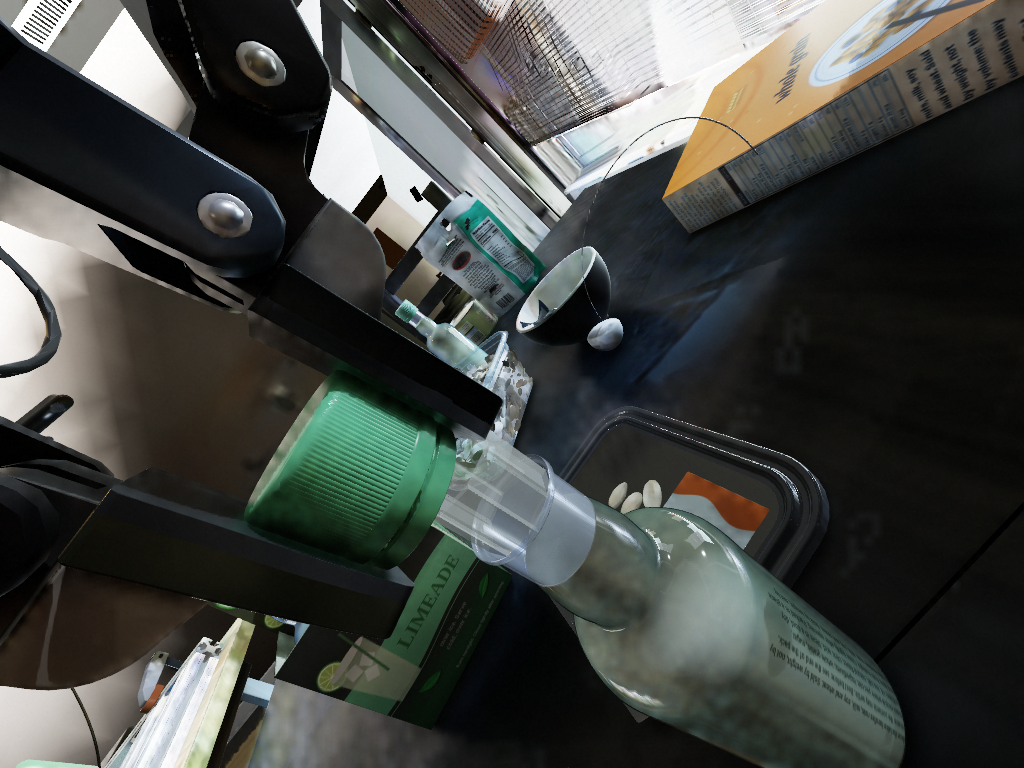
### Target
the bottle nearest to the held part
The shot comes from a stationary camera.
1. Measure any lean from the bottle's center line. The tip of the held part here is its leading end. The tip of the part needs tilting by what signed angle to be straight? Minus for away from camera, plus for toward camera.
+4°
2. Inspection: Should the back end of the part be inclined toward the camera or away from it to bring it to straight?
The back end should be inclined 4° away from the camera.
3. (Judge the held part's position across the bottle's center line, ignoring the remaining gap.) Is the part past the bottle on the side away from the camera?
No
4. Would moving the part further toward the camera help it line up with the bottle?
No
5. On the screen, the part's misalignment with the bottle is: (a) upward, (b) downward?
(b) downward
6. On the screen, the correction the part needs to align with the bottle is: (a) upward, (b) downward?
(a) upward
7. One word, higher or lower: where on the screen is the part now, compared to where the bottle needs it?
lower
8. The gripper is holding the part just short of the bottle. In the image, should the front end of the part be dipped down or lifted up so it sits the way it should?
down
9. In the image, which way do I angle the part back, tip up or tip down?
Tip down
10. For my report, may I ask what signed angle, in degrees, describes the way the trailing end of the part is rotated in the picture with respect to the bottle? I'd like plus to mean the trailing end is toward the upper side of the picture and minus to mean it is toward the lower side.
-6°
